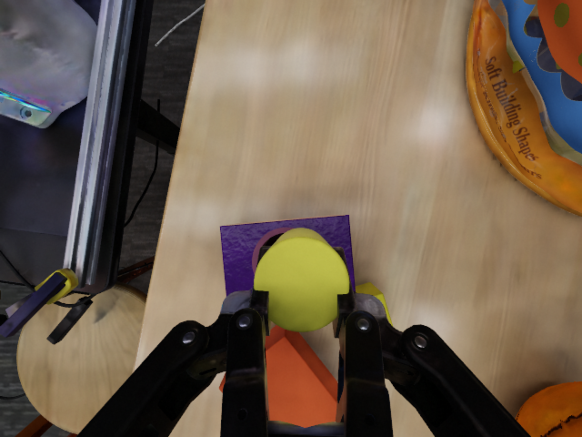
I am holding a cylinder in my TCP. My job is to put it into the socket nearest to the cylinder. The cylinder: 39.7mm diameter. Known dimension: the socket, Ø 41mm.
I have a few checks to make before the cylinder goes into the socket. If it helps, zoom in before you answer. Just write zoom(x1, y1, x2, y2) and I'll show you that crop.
zoom(210, 220, 360, 370)
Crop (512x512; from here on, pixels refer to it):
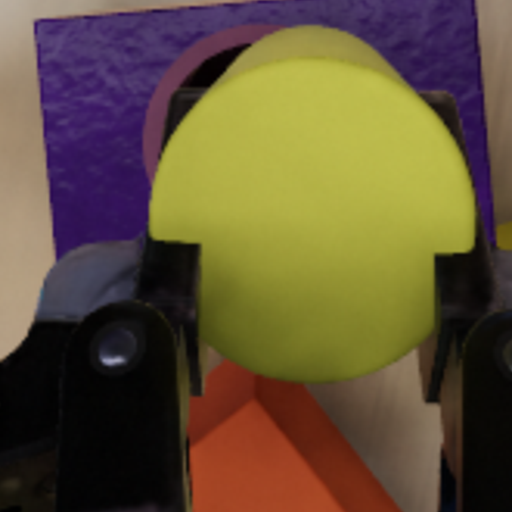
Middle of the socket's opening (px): [262, 143]
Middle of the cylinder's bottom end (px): [310, 123]
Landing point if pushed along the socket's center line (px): [310, 123]
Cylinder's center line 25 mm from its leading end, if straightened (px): [313, 146]
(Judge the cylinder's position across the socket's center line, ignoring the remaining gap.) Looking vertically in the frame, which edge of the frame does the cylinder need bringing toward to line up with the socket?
The bottom edge
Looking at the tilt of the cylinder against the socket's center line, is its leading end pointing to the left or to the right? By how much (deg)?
1° right
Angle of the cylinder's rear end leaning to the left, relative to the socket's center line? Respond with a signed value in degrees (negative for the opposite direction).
+1
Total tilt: 1°
